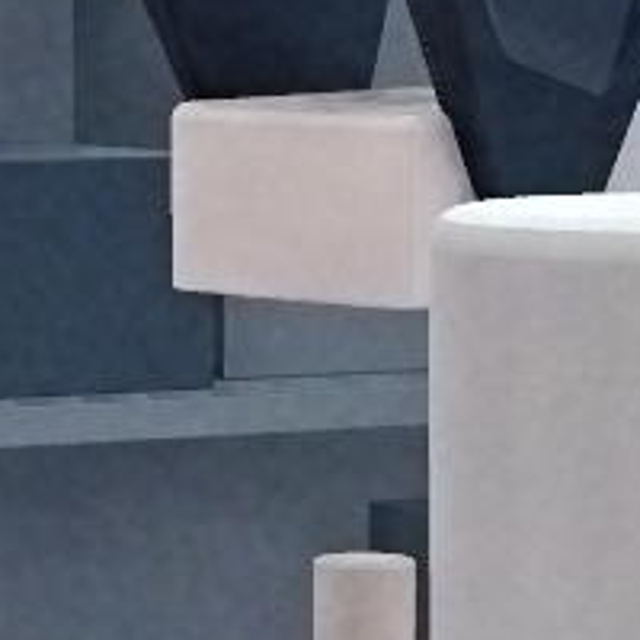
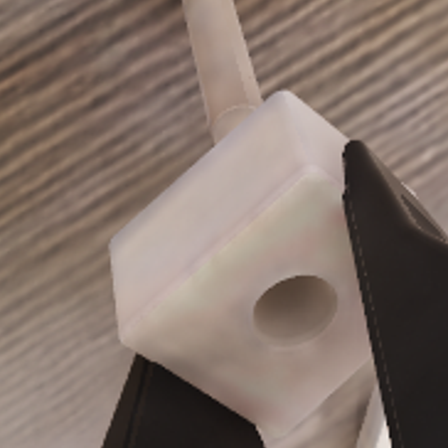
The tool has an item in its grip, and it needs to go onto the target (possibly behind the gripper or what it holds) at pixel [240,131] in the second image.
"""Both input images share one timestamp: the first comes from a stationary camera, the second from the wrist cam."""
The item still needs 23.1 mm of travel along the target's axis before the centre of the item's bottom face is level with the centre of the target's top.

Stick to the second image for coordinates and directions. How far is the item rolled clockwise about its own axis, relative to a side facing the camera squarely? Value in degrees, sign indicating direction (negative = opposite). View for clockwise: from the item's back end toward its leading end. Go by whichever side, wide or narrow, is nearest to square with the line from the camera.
-29
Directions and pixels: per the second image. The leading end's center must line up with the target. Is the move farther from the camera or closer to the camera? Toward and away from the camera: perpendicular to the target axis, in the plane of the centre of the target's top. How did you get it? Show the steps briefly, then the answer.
The second image: leading end at (267, 219), target at (240, 131)
The first image: leading end at (408, 287), target at (363, 557)
Let g be the gap along the axis, d the offset away from the second image's camera, and s the offset to the right in the second image
s ≈ 0.6 mm
In the second image it looks 11.4 mm out along the axis: 0.61 g + 0.79 d = 11.4
In the first image it looks 22.9 mm out along the axis: 0.99 g - 0.03 d - 0.11 s = 22.9
Solving: g = 23.1 mm, d = -3.4 mm
Answer: Farther
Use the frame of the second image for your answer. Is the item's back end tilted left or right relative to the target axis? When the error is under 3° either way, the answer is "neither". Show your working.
Leading end at (267, 219)
10 mm back along its center line: (284, 275)
If it were straight, that would be at (282, 275)
The difference has a component of 1.8 px right
At about 8.4 px/mm, that's 1.8 / 8.4 = 0.2 mm
Its back end leans asin(0.2 / 10) = 1° that way, so its leading end points left
Answer: neither
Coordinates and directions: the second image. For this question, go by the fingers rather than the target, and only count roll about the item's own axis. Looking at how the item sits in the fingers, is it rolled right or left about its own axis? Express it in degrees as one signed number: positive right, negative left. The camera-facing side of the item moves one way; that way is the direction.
-1
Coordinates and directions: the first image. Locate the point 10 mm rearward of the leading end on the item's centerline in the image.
(408, 169)
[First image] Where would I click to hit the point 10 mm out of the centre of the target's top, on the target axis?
(365, 441)
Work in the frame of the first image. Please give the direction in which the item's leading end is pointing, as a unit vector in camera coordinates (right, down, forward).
[0.02, 0.98, 0.22]
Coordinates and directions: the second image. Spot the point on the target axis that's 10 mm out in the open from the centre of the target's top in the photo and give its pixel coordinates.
(251, 175)
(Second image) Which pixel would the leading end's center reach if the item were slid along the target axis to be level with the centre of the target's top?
(239, 112)
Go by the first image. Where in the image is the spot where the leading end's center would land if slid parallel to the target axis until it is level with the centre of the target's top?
(404, 557)
